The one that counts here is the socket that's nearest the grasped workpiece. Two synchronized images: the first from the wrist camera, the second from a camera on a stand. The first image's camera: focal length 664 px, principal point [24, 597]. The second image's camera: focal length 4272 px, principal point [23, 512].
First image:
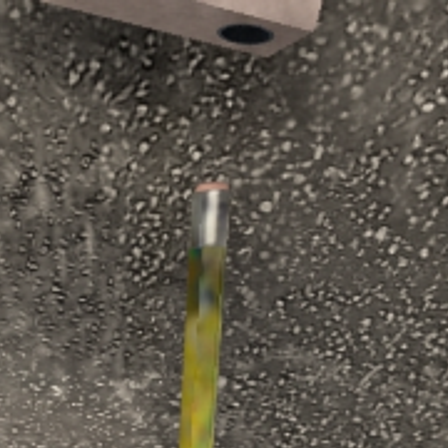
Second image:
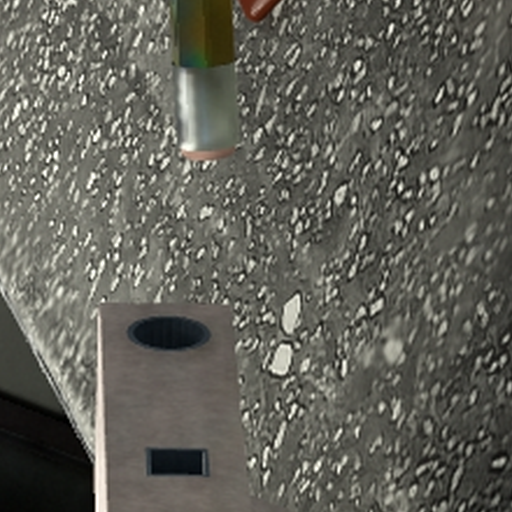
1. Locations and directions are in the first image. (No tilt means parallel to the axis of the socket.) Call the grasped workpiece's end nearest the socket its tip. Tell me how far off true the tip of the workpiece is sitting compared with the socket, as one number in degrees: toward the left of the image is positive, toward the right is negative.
10°

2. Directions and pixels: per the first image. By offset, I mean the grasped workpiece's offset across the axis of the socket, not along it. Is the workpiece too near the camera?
No

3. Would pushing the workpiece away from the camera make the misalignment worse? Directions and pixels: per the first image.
Yes

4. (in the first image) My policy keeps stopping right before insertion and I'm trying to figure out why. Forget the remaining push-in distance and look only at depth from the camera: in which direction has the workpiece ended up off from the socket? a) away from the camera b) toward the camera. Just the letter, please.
a
